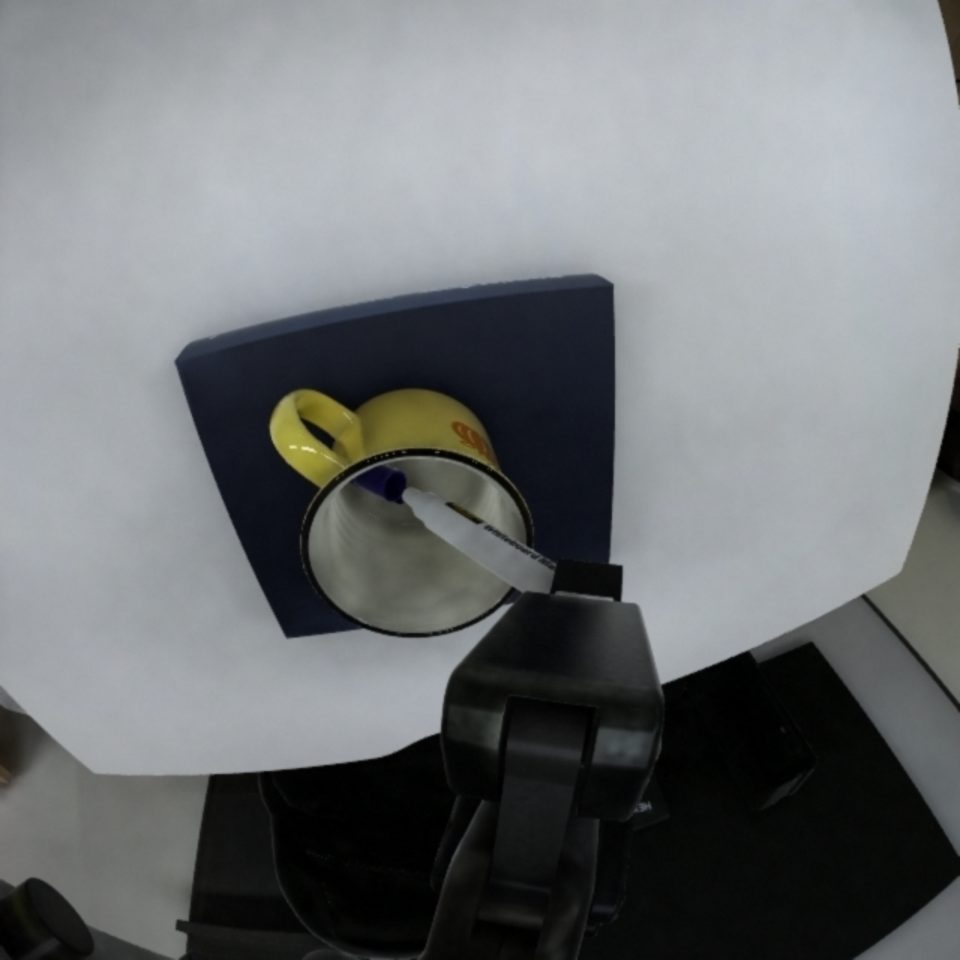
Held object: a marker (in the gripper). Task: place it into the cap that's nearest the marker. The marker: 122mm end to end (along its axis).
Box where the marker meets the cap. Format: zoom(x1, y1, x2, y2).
zoom(330, 380, 480, 530)
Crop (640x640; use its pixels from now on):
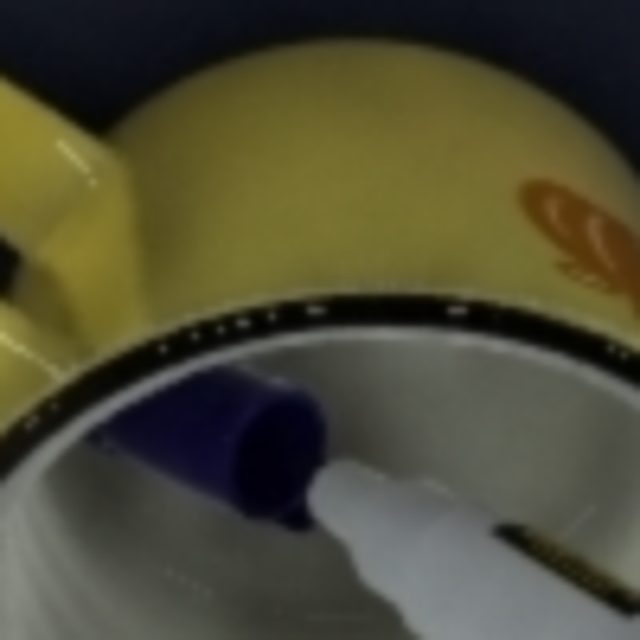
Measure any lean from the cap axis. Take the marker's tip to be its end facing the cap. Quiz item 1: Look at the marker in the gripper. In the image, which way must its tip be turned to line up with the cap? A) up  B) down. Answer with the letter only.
B
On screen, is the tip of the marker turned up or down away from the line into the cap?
up
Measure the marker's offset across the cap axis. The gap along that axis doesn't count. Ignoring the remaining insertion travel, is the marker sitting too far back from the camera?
No.
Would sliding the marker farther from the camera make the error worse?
No
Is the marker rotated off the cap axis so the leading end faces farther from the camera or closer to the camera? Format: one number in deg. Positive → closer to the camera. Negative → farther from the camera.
-6
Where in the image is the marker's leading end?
(295, 464)
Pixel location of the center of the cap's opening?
(277, 455)
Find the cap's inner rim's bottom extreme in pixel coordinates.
(253, 509)
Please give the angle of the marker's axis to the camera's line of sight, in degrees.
42
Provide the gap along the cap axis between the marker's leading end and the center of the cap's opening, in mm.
7.4
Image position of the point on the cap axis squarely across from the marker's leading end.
(322, 475)
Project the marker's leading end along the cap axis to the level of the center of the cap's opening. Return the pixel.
(250, 444)
